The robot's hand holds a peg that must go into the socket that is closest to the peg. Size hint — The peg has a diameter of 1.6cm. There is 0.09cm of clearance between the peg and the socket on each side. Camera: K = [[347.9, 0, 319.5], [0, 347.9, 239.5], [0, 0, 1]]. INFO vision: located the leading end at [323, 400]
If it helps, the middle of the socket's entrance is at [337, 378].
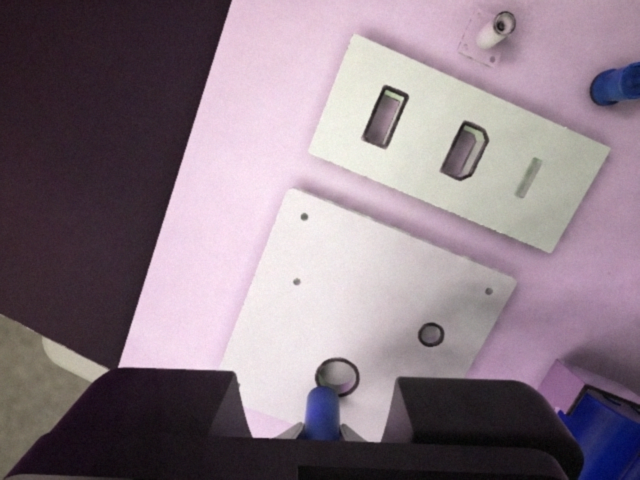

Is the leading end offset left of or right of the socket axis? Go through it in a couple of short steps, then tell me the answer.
Leading end at [323, 400], socket at [337, 378]
Gap along the axis ≈ 1.7 mm
Pushed straight in, it lands at [323, 397]
Its miss has a component of 14.7 px left
Scale that way ≈ 2.05 px/mm
Offset = 14.7 / 2.05 = 7.2 mm
=> left
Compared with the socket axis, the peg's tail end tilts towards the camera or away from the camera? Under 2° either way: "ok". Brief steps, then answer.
Leading end at [323, 400]
20 mm back along its center line: [322, 428]
If it were straight, that would be at [322, 431]
The difference has a component of 2.4 px towards the camera
At about 1.99 px/mm, that's 2.4 / 1.99 = 1.2 mm
Its tail end leans asin(1.2 / 20) = 3° that way, so its leading end points away from the camera
=> towards
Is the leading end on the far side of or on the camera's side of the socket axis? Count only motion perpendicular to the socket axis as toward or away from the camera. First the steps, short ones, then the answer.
Leading end at [323, 400], socket at [337, 378]
Gap along the axis ≈ 1.7 mm
Pushed straight in, it lands at [323, 397]
Its miss has a component of 19.4 px away from the camera
Scale that way ≈ 1.81 px/mm
Offset = 19.4 / 1.81 = 10.7 mm
=> far side
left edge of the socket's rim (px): [318, 378]
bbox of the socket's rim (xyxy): [318, 361, 355, 394]
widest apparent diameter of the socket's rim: 37 px
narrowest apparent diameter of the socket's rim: 33 px
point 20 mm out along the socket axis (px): [339, 406]
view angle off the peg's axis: 34°
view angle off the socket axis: 34°
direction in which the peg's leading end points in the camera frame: [0.03, -0.16, 0.99]
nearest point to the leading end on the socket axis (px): [337, 380]
